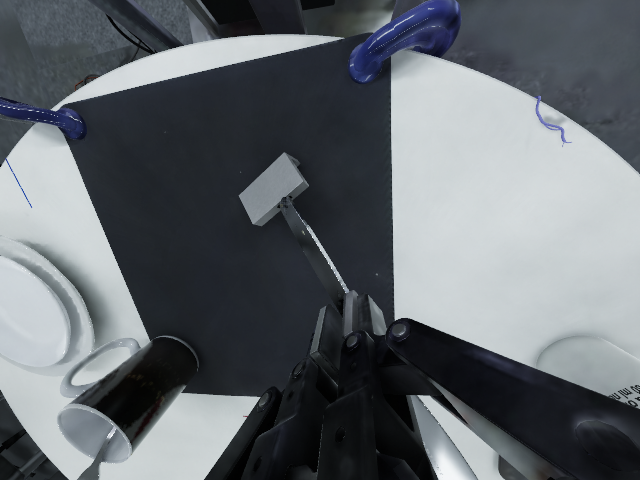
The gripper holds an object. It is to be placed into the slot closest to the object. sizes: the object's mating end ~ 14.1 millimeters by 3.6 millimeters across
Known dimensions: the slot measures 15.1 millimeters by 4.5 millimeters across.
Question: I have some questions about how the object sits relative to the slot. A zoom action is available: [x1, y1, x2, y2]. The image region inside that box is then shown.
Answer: [230, 150, 330, 250]
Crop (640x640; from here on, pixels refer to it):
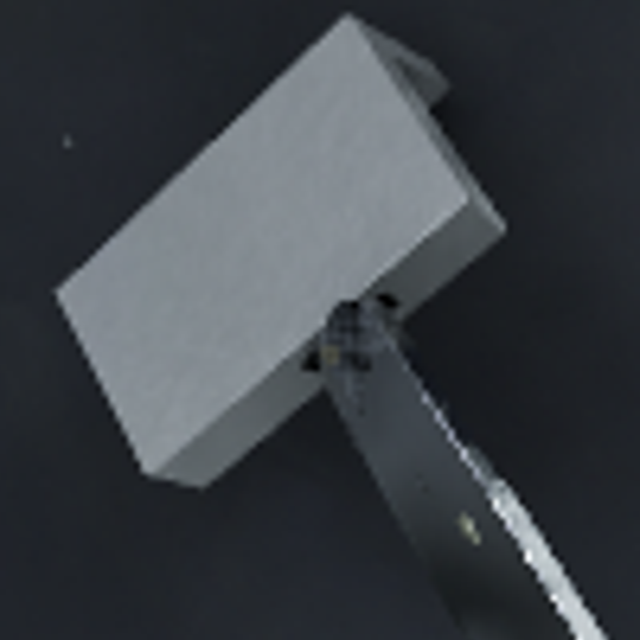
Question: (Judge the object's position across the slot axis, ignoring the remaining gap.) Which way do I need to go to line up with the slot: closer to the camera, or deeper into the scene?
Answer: Deeper into the scene.
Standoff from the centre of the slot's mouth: 1 mm
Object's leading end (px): (338, 317)
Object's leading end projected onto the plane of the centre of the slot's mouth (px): (333, 308)
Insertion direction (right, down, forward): [-0.50, -0.81, 0.31]
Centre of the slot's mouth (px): (350, 334)
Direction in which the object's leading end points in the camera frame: [-0.51, -0.80, 0.33]
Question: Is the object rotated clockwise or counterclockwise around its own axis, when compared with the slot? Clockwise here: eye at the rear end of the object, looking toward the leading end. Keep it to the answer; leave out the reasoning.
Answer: Counterclockwise
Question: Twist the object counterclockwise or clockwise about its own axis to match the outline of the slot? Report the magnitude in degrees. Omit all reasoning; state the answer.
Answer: Clockwise, 23 degrees
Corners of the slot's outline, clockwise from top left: (297, 365), (383, 291), (402, 302), (317, 374)
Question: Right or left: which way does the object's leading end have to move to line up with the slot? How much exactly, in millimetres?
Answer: 0 mm
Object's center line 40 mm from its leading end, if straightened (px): (493, 581)
